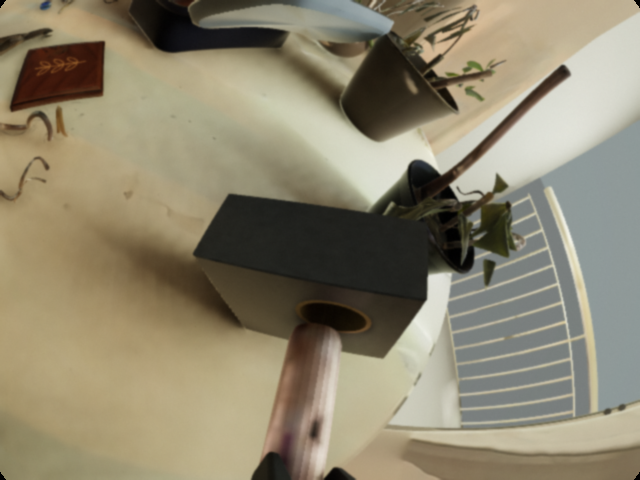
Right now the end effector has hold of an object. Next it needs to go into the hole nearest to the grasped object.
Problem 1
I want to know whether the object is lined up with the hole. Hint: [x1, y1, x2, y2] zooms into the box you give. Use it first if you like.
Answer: [190, 210, 460, 480]
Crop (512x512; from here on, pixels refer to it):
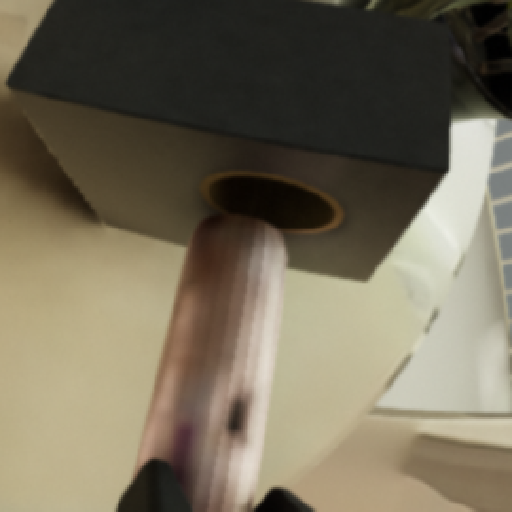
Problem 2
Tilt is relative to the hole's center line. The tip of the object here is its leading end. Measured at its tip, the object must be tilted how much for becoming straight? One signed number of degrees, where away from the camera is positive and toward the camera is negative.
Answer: -8°
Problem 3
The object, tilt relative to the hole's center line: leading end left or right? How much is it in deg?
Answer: 4° left
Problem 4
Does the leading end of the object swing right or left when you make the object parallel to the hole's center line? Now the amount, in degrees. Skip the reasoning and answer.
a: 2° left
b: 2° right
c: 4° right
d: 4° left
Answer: c
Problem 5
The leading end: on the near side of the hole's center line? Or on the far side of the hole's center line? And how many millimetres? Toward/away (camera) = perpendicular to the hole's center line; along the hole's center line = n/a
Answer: 18.6 mm to the far side
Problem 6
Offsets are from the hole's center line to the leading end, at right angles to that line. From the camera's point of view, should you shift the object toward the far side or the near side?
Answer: The near side
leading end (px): (240, 234)
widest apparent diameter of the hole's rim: 129 px
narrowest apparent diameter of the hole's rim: 48 px
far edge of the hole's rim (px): (264, 226)
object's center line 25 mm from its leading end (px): (222, 334)
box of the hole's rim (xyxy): [208, 176, 335, 230]
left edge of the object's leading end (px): (196, 226)
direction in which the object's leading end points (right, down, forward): [0.15, -0.69, 0.71]
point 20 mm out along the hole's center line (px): (248, 298)
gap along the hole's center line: 1.7 mm
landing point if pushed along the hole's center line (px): (242, 227)
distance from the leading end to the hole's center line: 19.2 mm
